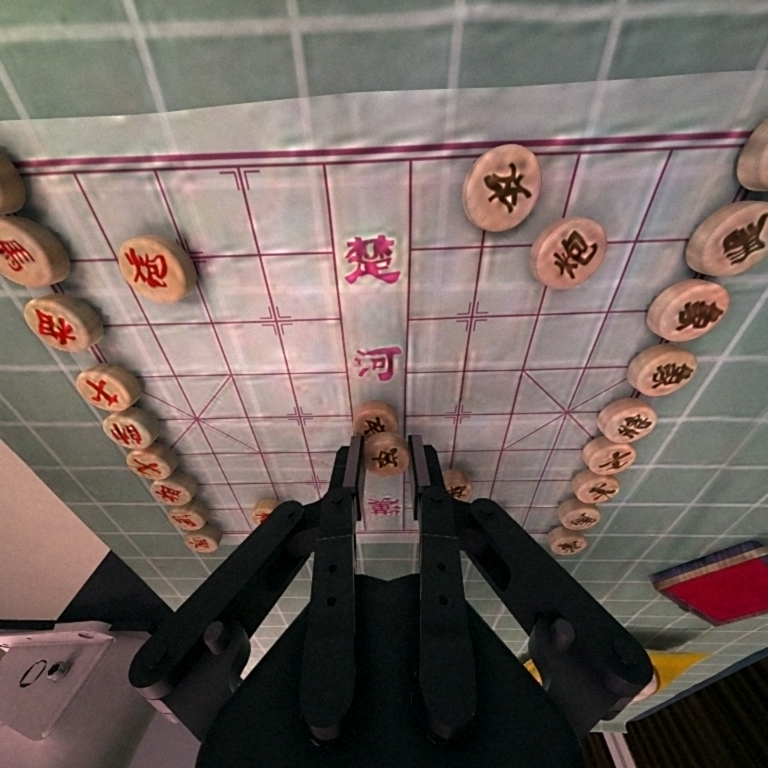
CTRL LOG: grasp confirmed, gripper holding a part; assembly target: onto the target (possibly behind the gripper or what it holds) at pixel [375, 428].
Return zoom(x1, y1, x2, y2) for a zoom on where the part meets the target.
zoom(310, 370, 440, 500)
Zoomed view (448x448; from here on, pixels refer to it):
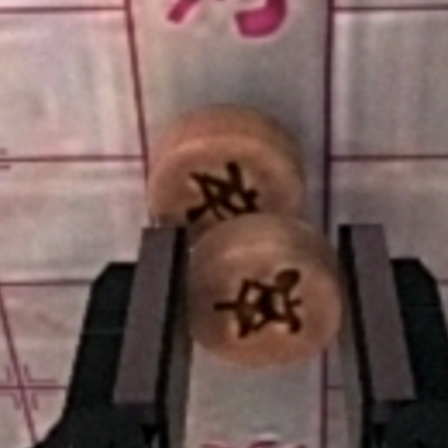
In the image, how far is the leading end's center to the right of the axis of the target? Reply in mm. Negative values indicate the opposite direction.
6.4
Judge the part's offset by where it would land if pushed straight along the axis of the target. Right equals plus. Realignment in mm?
-6.4 mm
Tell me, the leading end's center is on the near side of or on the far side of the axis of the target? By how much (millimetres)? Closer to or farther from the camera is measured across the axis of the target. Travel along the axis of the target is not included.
11.5 mm to the far side
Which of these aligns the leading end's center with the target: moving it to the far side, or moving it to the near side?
near side
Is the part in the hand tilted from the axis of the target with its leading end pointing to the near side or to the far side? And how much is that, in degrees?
5 degrees to the far side
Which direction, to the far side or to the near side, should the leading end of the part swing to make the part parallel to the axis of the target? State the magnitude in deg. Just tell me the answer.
5 degrees to the near side
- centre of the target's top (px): [225, 202]
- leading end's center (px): [264, 270]
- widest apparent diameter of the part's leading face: 156 px
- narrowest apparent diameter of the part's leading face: 121 px
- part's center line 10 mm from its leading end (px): [264, 314]
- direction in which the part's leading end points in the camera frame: [0.01, -0.47, 0.88]
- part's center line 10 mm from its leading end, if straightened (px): [263, 318]
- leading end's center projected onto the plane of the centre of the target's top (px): [264, 257]
